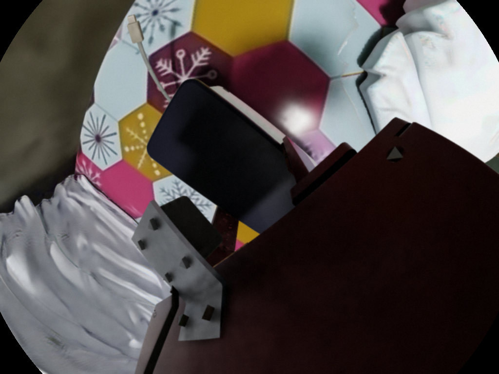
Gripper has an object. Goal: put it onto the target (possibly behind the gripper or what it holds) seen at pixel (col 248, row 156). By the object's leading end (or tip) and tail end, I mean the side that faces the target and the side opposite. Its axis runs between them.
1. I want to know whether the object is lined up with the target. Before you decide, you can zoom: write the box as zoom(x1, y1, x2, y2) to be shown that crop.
zoom(110, 20, 370, 280)
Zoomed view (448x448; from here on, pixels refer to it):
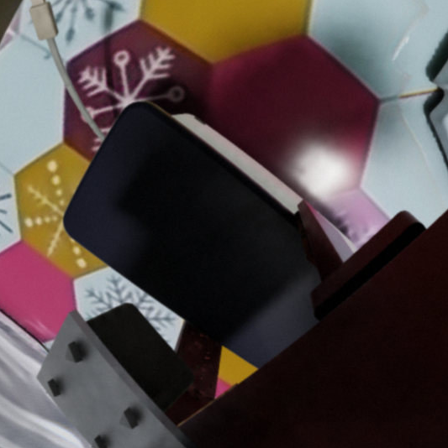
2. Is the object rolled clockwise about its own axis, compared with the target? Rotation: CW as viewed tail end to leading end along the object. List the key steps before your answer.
Across its leading end, its midline runs from (96, 161) to (338, 346)
Matched to the target, that would run from (93, 167) to (342, 343)
So it's rolled about 2° clockwise
Final answer: yes
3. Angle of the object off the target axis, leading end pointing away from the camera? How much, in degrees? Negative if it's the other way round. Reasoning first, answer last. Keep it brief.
Leading end at (228, 261)
10 mm back along its center line: (225, 272)
If it were straight, that would be at (225, 272)
The difference has a component of 0.3 px towards the camera
At about 2.06 px/mm, that's 0.3 / 2.06 = 0.1 mm
Its tail end leans asin(0.1 / 10) = 1° that way, so its leading end points away from the camera
Final answer: 1
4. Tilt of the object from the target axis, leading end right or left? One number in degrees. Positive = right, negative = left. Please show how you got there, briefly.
Leading end at (228, 261)
10 mm back along its center line: (225, 272)
If it were straight, that would be at (225, 272)
The difference has a component of 0.7 px right
At about 2.38 px/mm, that's 0.7 / 2.38 = 0.3 mm
Its tail end leans asin(0.3 / 10) = 2° that way, so its leading end points left
Final answer: -2
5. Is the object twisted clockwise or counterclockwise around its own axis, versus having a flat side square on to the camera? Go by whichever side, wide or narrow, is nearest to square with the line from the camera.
clockwise
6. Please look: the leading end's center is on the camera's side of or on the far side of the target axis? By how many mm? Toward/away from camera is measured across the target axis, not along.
3.0 mm to the camera's side
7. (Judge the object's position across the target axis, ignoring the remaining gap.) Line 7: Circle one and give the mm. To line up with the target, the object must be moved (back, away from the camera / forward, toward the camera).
Back, away from the camera, 3.0 mm
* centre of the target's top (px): (239, 234)
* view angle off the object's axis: 27°
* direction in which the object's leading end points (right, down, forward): [0.08, -0.51, 0.86]
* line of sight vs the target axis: 23°
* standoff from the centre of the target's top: 40.0 mm
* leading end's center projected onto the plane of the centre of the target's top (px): (238, 229)
